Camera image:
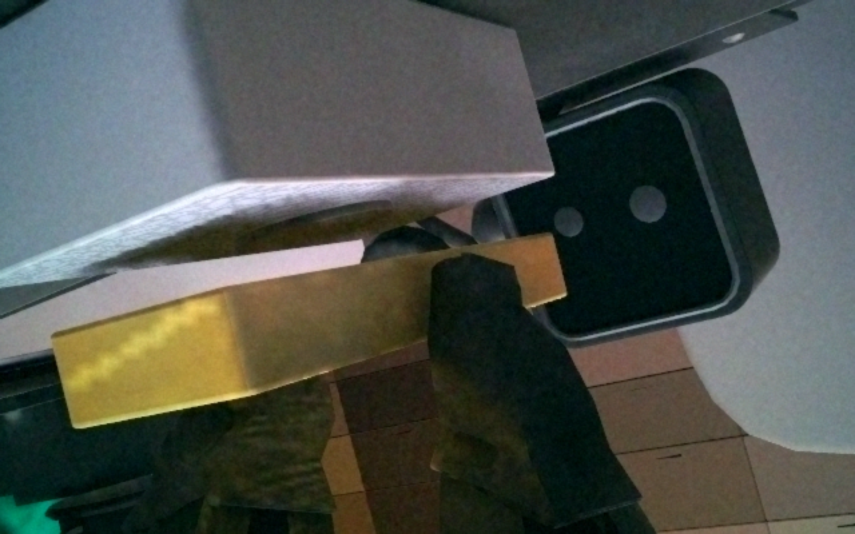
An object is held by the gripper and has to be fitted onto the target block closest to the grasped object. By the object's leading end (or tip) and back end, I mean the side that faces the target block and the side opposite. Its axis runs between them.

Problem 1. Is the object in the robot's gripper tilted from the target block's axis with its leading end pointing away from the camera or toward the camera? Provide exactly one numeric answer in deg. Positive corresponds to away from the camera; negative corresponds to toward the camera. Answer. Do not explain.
-1

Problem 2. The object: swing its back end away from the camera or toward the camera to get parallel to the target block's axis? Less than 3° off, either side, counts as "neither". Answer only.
neither

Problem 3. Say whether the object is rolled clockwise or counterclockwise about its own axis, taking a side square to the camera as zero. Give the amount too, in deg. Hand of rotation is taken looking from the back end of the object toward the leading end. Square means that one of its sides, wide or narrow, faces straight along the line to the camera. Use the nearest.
Counterclockwise, 35°

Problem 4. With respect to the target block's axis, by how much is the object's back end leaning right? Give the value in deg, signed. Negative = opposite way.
-2

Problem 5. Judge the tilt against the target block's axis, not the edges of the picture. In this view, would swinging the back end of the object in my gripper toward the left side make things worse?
Yes

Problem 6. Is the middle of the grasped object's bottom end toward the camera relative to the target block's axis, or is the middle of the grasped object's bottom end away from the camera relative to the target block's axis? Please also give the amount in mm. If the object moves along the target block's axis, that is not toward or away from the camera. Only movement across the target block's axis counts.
Away, 11 mm

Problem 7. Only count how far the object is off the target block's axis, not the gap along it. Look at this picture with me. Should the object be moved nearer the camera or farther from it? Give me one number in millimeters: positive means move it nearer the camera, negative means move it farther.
+11 mm

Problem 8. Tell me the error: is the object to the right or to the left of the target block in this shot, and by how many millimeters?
To the right, 3 millimeters

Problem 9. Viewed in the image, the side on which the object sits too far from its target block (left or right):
Right
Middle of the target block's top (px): (315, 232)
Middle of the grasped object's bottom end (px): (349, 268)
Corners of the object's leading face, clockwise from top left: (40, 330), (224, 280), (554, 227), (416, 262)
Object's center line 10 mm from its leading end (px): (367, 345)
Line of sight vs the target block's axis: 84°
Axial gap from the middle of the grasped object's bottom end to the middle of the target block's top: 4 mm
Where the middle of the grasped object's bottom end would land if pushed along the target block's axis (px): (340, 235)
